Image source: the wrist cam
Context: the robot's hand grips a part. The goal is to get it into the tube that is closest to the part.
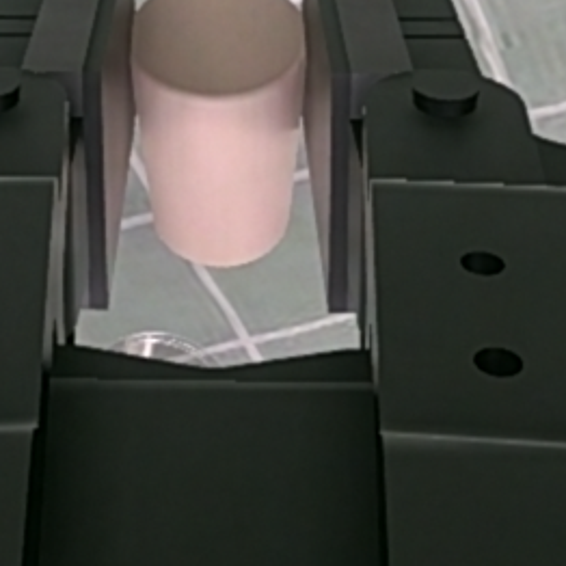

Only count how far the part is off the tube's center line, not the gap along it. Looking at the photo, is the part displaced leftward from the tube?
No

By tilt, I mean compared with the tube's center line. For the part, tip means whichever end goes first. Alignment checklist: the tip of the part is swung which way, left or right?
right

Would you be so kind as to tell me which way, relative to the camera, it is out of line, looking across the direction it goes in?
Away from the camera

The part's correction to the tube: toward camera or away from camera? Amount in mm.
Toward camera, 3 mm.
